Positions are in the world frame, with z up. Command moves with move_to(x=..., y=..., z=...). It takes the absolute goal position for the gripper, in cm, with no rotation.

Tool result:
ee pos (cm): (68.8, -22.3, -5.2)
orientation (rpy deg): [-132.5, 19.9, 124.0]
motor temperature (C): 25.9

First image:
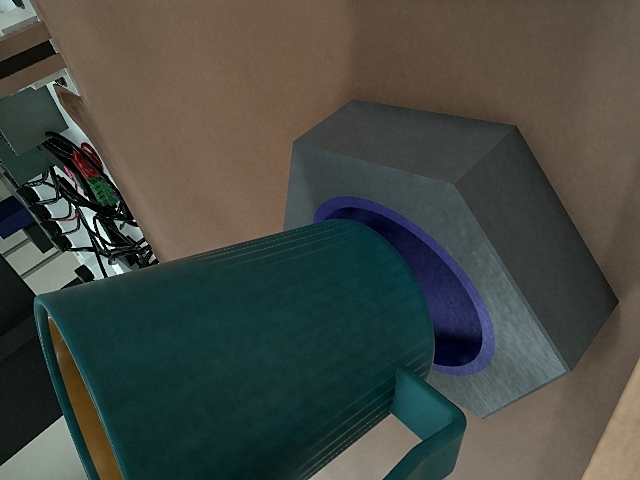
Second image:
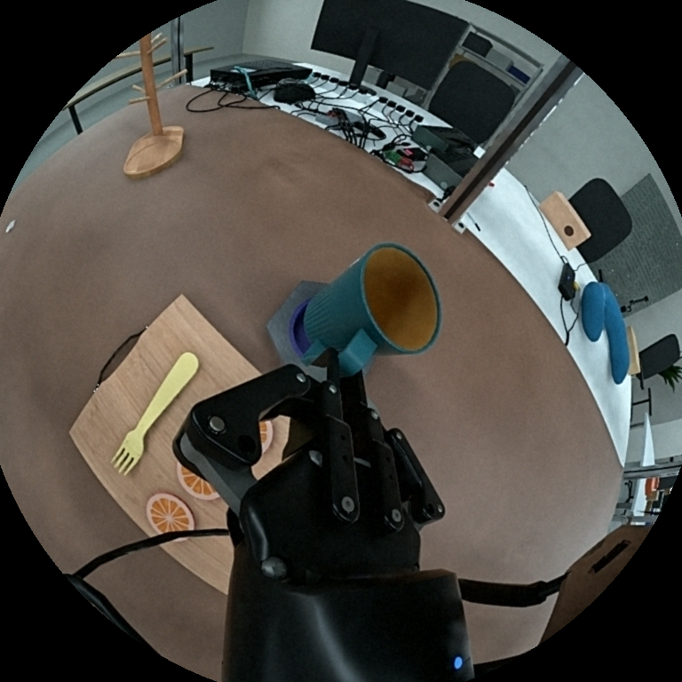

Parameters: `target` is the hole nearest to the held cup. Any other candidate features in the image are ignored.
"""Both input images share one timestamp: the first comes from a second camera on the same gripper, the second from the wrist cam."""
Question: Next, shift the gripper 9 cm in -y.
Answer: move_to(x=68.8, y=-31.3, z=-5.2)

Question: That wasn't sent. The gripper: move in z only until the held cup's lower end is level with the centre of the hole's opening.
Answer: move_to(x=68.8, y=-22.3, z=-6.6)
